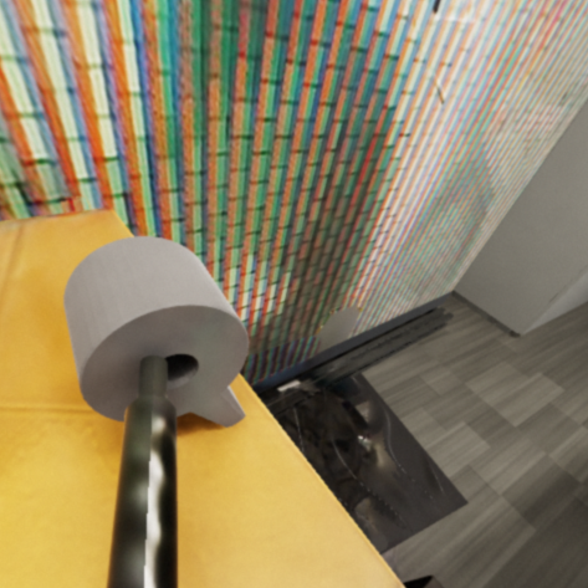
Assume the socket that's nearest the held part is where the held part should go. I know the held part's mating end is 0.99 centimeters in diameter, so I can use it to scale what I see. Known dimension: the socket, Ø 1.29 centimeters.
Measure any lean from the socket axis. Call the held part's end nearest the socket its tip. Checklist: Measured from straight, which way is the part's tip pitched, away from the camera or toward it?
The tip is pitched 2° away from the camera.
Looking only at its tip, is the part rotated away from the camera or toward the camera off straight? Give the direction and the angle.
Away from the camera, 2°
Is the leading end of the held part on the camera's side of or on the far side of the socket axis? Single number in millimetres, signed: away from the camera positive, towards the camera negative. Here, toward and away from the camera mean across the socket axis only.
-8
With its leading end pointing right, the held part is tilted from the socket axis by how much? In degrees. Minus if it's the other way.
+17
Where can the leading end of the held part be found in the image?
(153, 363)
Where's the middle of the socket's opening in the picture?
(174, 372)
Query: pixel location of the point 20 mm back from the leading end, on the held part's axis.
(149, 444)
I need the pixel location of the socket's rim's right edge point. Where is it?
(198, 362)
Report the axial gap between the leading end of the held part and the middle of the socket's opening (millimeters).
2
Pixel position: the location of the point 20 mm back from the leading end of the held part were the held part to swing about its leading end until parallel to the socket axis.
(182, 436)
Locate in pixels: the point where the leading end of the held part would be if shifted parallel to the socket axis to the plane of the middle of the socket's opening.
(152, 359)
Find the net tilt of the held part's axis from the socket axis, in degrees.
18
